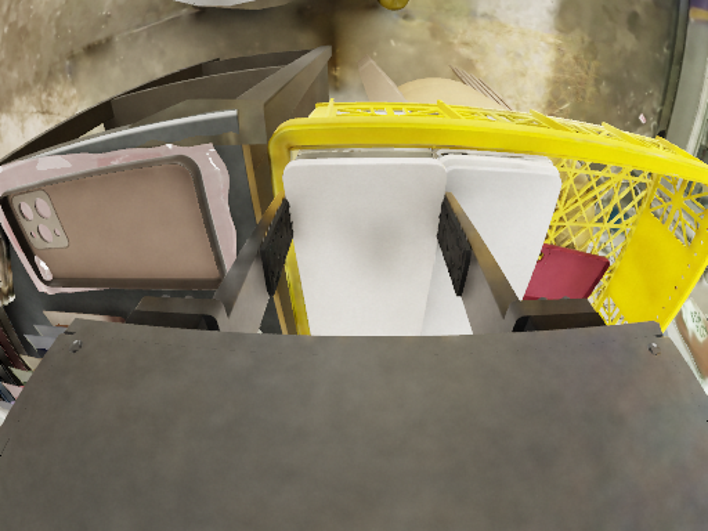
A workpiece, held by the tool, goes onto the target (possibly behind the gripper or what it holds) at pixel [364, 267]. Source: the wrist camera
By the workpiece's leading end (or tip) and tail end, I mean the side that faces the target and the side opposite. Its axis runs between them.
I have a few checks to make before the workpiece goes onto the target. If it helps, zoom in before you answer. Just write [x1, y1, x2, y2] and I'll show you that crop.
[180, 50, 560, 430]
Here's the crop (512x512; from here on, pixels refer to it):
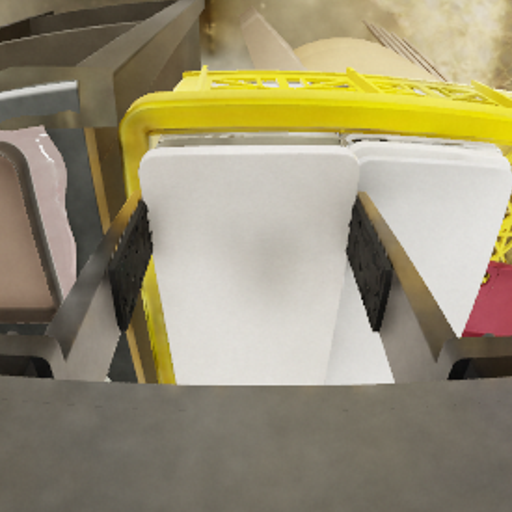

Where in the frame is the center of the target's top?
(249, 292)

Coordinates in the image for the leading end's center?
(249, 314)

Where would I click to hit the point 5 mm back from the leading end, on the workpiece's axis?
(249, 322)

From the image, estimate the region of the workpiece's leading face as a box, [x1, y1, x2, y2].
[137, 145, 359, 411]

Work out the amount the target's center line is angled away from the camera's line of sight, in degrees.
39

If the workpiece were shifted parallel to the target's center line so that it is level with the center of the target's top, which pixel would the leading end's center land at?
(248, 289)

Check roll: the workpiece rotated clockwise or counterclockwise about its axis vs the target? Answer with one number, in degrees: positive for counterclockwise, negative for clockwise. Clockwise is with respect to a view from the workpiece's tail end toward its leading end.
1

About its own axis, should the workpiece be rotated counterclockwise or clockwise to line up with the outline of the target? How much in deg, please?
1 degree clockwise

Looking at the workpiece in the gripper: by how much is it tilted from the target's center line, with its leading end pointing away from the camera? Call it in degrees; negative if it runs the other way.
-4

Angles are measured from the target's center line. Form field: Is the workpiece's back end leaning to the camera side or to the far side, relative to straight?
The back end leans 4° to the far side.

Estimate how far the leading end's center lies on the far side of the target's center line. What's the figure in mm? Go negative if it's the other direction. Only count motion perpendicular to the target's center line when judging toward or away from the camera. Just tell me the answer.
-1.6
